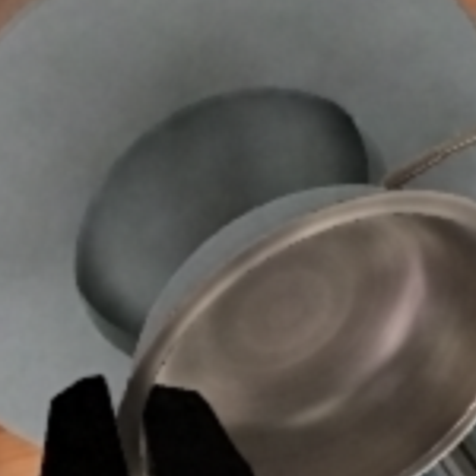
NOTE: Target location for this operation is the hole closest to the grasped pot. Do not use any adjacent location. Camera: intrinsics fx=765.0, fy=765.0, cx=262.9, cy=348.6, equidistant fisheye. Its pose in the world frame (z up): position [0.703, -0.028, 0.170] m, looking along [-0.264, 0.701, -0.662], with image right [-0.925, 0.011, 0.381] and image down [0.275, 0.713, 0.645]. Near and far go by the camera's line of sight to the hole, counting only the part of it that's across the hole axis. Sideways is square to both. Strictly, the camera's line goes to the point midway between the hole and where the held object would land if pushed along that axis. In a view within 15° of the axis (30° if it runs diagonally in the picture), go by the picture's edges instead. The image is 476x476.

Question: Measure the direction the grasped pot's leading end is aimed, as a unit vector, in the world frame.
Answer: [0.02, 0.01, -1.00]
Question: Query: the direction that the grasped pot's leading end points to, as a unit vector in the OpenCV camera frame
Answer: [-0.39, -0.64, 0.66]
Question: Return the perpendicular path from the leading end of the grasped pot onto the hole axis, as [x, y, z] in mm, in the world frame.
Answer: [4.6, -10.5, 0.0]
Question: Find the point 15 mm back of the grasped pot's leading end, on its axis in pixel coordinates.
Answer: (313, 352)
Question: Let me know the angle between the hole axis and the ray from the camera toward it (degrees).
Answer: 41.0
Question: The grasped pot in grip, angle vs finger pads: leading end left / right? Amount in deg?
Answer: 7.3° left
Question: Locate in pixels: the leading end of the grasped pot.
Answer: (284, 310)
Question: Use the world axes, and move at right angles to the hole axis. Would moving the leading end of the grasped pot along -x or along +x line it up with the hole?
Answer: +x
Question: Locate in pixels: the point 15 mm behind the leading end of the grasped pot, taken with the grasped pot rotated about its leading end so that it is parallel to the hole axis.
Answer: (312, 353)
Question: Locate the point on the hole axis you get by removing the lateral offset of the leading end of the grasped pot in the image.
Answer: (265, 279)
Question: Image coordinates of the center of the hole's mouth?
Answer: (241, 244)
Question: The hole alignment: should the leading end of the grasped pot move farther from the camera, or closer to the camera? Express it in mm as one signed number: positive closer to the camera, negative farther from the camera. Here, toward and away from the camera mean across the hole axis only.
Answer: 11
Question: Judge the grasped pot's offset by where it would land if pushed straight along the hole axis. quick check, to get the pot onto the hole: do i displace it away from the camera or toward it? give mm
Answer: toward the camera, 11 mm
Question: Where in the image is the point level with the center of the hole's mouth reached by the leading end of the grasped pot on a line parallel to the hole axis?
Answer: (260, 274)
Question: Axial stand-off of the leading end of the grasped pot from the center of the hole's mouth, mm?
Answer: 14 mm
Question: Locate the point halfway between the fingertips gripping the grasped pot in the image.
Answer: (127, 420)
